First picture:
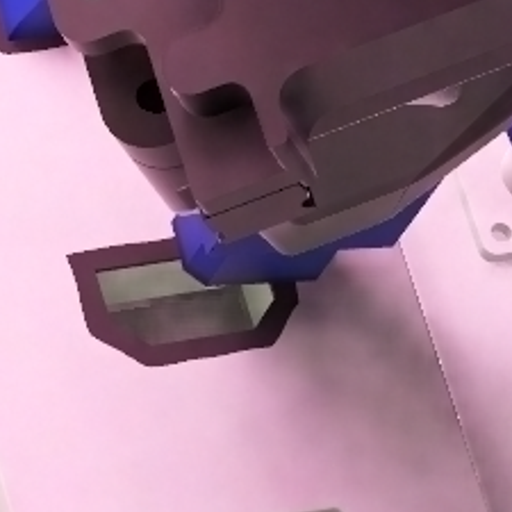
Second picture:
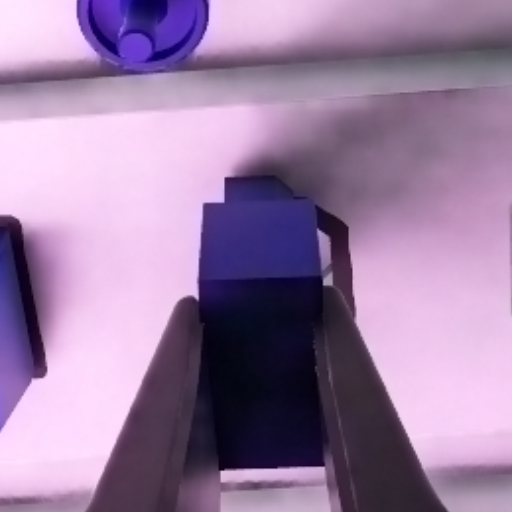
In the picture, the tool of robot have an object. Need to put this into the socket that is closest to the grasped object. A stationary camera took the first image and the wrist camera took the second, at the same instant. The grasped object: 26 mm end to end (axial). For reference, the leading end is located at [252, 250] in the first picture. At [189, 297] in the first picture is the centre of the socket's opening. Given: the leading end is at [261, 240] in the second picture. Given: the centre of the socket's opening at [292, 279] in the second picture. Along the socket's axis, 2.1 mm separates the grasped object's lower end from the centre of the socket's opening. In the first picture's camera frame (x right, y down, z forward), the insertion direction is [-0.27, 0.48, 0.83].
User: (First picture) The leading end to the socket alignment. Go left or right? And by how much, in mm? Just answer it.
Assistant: Left, 3.8 mm
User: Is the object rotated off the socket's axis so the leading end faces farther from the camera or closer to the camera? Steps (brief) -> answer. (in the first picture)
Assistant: Leading end at [252, 250]
10 mm back along its center line: [285, 204]
If it were straight, that would be at [274, 203]
The difference has a component of 4.8 px farther from the camera
At about 8.23 px/mm, that's 4.8 / 8.23 = 0.6 mm
Its tail end leans asin(0.6 / 10) = 3° that way, so its leading end points closer to the camera
Final answer: Closer
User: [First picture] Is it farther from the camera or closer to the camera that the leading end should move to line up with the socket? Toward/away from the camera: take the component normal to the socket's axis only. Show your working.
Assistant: The first picture: leading end at [252, 250], socket at [189, 297]
The second picture: leading end at [261, 240], socket at [292, 279]
Let g be the gap along the axis, d the offset away from the first picture's camera, and s the offset to the right in the first picture
s ≈ 3.8 mm
In the first picture it looks 7.1 mm out along the axis: 0.52 g + 0.85 d = 7.1
In the second picture it looks -4.5 mm out along the axis: 0.6 g - 0.46 d - 0.65 s = -4.5
Solving: g = 2.1 mm, d = 7.1 mm
Final answer: Closer
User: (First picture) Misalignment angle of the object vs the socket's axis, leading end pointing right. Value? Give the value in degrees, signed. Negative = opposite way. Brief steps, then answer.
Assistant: Leading end at [252, 250]
10 mm back along its center line: [285, 204]
If it were straight, that would be at [274, 203]
The difference has a component of 10.2 px right
At about 9.76 px/mm, that's 10.2 / 9.76 = 1.0 mm
Its tail end leans asin(1.0 / 10) = 6° that way, so its leading end points left
Final answer: -6
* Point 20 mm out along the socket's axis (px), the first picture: [232, 203]
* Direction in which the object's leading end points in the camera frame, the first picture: [-0.38, 0.48, 0.79]
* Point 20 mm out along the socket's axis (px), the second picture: [297, 398]
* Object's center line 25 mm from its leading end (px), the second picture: [263, 366]
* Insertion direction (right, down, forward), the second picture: [0.00, -0.37, 0.93]
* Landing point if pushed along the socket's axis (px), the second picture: [261, 230]
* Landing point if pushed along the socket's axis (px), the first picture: [247, 260]
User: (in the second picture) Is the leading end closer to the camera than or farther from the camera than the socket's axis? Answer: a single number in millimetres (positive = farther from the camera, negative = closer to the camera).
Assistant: -7.1
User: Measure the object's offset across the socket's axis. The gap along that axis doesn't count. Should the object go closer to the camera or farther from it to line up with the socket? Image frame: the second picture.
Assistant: Farther
